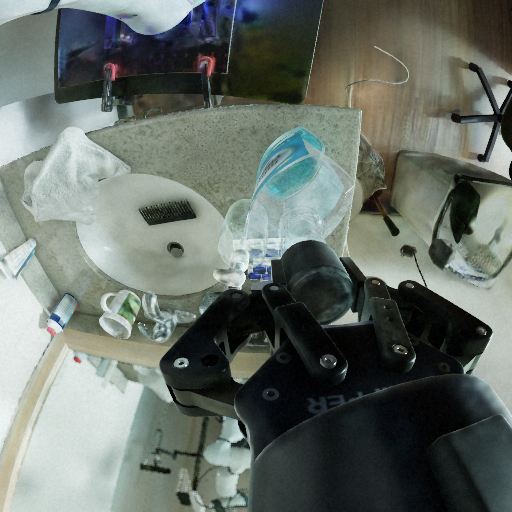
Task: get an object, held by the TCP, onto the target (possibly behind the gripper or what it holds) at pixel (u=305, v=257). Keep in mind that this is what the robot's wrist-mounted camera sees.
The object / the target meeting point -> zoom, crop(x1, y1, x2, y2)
crop(230, 190, 400, 360)
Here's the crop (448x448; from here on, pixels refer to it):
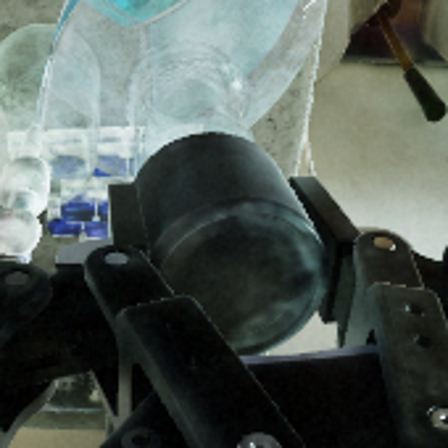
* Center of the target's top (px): [197, 177]
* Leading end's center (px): [208, 205]
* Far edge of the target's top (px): [204, 222]
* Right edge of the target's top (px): [257, 168]
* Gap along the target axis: 15 mm
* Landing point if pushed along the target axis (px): [202, 169]
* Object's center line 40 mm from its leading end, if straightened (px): [224, 321]

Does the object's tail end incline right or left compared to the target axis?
Right

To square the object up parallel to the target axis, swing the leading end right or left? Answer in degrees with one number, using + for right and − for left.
6

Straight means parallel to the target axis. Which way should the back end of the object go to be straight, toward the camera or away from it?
Away from the camera, by 15°.

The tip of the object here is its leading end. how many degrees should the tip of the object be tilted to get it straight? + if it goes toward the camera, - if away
+15°

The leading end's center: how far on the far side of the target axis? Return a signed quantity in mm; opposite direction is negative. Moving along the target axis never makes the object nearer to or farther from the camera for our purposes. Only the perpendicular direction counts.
-3

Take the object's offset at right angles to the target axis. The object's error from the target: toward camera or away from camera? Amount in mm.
Toward camera, 3 mm.
